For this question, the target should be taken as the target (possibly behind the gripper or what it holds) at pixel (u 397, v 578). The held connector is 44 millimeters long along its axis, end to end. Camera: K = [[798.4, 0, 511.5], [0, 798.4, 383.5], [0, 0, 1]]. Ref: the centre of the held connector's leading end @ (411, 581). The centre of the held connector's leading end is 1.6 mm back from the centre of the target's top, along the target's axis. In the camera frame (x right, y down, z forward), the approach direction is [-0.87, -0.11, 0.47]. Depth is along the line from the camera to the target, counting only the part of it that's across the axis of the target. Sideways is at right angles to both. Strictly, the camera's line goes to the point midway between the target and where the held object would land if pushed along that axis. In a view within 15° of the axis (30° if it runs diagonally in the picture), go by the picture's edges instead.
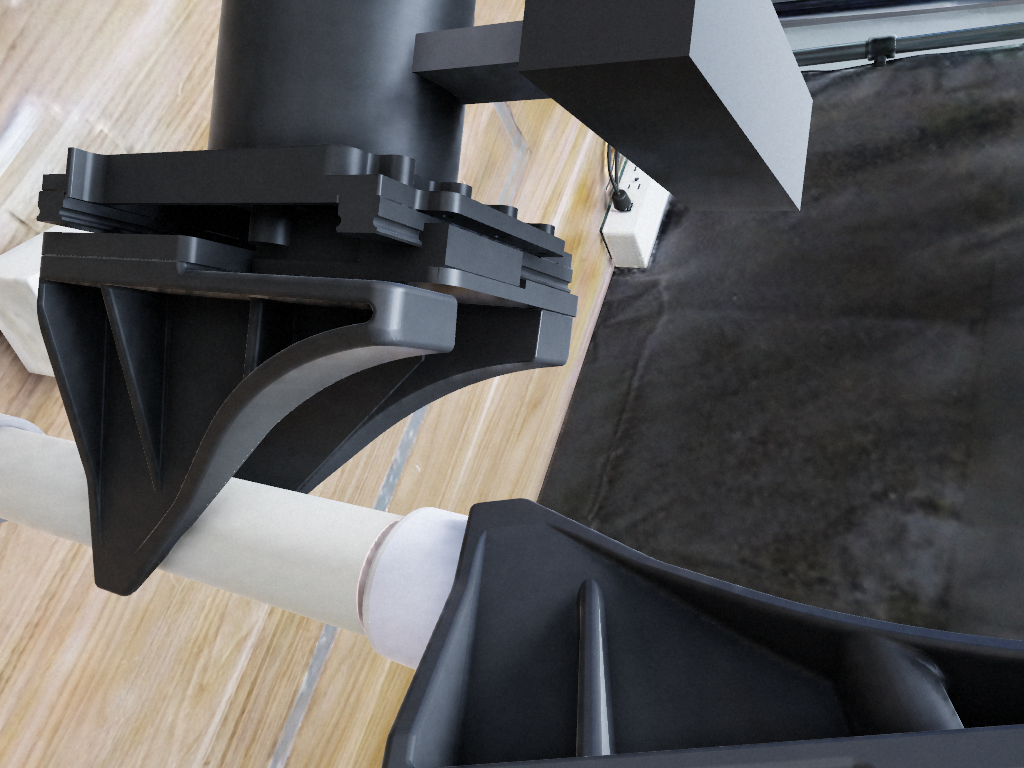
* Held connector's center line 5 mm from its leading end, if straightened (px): (430, 586)
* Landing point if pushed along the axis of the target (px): (405, 579)
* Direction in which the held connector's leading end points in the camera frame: [-0.86, -0.12, 0.50]
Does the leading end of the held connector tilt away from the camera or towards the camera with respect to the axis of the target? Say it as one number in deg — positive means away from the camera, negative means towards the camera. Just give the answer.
1
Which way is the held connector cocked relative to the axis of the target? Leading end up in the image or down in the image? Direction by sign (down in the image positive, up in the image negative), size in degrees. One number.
-2
